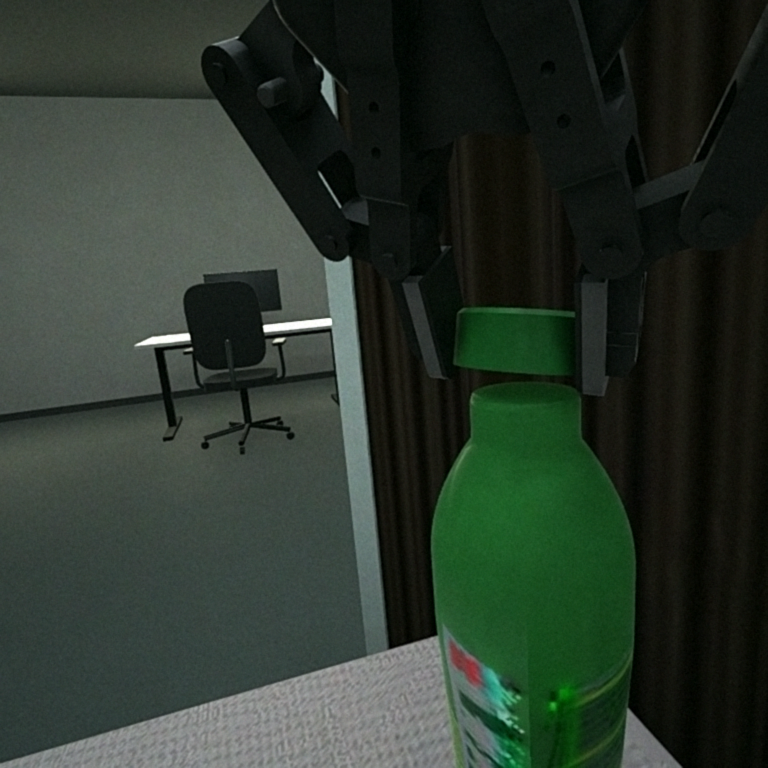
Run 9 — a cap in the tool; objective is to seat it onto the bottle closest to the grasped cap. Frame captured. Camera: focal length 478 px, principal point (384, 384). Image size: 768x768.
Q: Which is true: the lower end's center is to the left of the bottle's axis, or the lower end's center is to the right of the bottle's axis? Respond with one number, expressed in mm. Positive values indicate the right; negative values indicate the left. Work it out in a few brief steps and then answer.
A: Lower end at (517, 368), bottle at (523, 392)
Gap along the axis ≈ 8.2 mm
Pushed straight on, it lands at (518, 393)
Its miss has a component of 5.3 px to the left
Scale that way ≈ 3.27 px/mm
Offset = 5.3 / 3.27 = 1.6 mm
Answer: -1.6

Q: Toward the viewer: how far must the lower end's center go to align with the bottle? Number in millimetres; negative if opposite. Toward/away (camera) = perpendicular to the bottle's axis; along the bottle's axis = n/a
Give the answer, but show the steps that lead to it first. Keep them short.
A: Lower end at (517, 368), bottle at (523, 392)
Gap along the axis ≈ 8.2 mm
Pushed straight on, it lands at (518, 393)
Its miss has a component of 1.0 px toward the viewer
Scale that way ≈ 0.74 px/mm
Offset = 1.0 / 0.74 = 1.4 mm
Answer: -1.4

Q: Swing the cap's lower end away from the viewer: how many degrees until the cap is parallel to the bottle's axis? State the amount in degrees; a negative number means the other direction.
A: +7

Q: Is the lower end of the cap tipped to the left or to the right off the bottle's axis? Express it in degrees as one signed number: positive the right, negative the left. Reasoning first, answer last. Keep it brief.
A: Lower end at (517, 368)
10 mm back along its center line: (520, 336)
If it were straight, that would be at (516, 336)
The difference has a component of 3.8 px to the right
At about 3.35 px/mm, that's 3.8 / 3.35 = 1.1 mm
Its upper end leans asin(1.1 / 10) = 6° that way, so its lower end points to the left
Answer: -6
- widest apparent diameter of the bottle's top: 109 px
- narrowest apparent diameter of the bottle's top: 25 px
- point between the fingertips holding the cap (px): (516, 354)
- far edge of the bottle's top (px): (522, 381)
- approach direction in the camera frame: [0.09, 0.98, 0.20]
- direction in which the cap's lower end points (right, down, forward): [-0.06, 0.99, 0.11]
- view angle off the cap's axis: 86°
